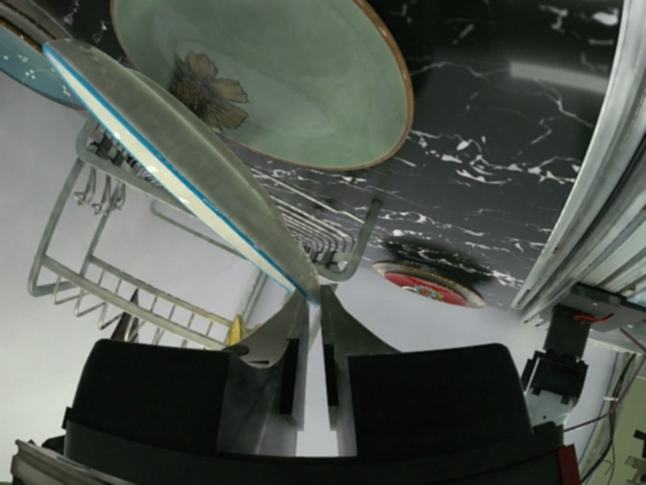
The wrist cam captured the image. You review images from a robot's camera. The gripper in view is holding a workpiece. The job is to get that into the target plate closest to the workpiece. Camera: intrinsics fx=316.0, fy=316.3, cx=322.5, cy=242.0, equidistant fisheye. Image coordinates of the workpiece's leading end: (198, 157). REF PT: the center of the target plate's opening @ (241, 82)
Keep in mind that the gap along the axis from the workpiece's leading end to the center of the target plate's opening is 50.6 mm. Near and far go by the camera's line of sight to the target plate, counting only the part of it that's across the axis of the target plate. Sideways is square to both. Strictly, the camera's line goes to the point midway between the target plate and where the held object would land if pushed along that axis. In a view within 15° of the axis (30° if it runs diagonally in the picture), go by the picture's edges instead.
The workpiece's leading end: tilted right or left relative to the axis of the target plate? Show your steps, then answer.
Leading end at (198, 157)
20 mm back along its center line: (174, 183)
If it were straight, that would be at (181, 188)
The difference has a component of 8.6 px left
At about 1.73 px/mm, that's 8.6 / 1.73 = 5.0 mm
Its tail end leans asin(5.0 / 20) = 14° that way, so its leading end points right
So: Right
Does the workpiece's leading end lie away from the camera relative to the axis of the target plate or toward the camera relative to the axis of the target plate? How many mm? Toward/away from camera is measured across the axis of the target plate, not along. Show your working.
Leading end at (198, 157), target plate at (241, 82)
Gap along the axis ≈ 50.6 mm
Pushed straight in, it lands at (240, 90)
Its miss has a component of 6.7 px away from the camera
Scale that way ≈ 0.79 px/mm
Offset = 6.7 / 0.79 = 8.5 mm
So: Away, 8.5 mm
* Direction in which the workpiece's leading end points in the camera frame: [0.61, -0.76, 0.21]
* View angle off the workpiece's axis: 81°
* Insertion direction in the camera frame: [0.39, -0.90, 0.18]
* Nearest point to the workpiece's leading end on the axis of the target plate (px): (197, 152)
